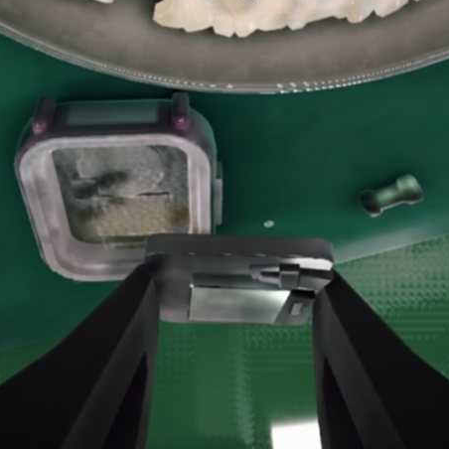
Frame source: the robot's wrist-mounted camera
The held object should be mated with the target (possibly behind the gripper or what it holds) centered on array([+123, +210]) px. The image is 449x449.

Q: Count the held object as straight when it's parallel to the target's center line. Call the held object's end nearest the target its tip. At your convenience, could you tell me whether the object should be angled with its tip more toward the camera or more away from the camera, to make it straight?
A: Away

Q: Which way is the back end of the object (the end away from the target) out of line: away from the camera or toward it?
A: Away from the camera

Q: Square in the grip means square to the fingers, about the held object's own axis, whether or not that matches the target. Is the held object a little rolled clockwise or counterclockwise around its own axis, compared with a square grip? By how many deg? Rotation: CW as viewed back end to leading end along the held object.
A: 1.0° clockwise

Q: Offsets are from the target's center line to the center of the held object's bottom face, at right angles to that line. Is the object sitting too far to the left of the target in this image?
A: No

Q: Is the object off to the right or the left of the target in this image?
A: The right

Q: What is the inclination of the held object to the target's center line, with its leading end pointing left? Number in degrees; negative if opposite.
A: -4.9

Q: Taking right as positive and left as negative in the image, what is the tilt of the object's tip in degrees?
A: 4.9°
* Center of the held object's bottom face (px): (236,276)
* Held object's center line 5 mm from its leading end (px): (235,304)
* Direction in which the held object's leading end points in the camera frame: [0.02, -0.81, 0.58]
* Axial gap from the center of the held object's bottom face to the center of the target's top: 15.5 mm
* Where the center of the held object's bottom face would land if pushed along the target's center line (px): (230,205)
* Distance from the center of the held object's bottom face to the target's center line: 20.5 mm
